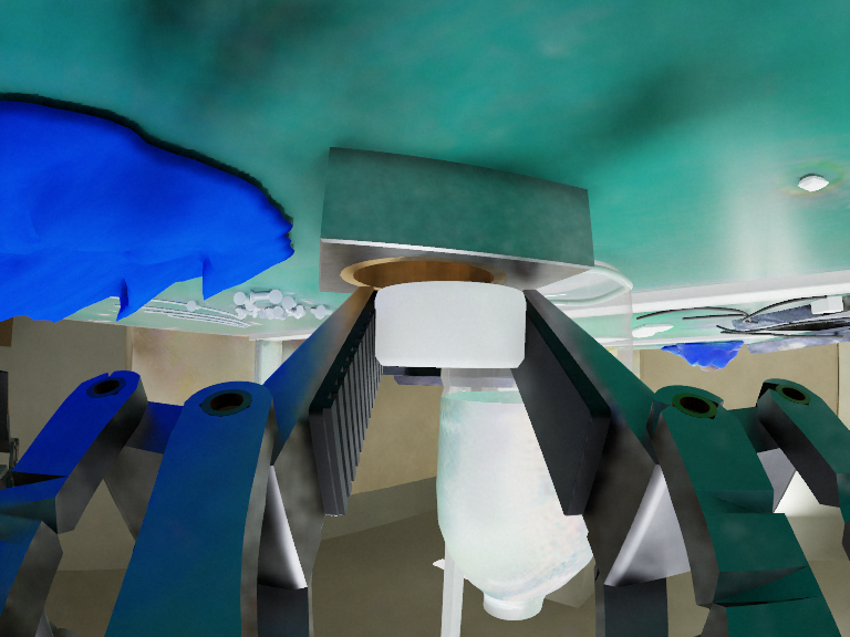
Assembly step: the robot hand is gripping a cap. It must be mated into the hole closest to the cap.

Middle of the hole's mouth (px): [423, 279]
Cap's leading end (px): [450, 295]
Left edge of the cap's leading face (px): [376, 294]
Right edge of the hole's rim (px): [493, 280]
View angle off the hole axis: 78°
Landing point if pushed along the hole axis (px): [450, 272]
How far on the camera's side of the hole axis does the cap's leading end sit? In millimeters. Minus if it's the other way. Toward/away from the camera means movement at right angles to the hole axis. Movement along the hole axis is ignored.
8
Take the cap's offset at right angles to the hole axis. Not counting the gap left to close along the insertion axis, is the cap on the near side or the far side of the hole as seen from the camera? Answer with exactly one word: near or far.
near
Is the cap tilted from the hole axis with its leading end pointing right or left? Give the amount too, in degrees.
0°
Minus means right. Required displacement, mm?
7 mm
